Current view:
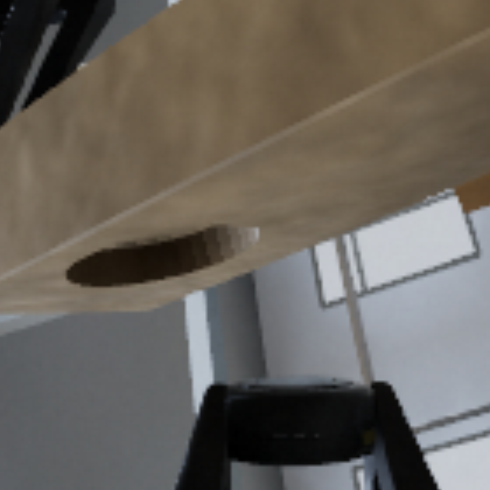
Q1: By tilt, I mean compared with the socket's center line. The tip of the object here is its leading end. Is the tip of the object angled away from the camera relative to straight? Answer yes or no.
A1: no

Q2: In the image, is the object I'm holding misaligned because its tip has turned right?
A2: Yes

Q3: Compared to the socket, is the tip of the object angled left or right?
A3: Right.

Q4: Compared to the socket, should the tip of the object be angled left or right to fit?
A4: Left.

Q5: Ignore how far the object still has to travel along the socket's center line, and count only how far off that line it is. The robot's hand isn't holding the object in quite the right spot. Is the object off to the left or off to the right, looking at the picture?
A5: It's off to the right.
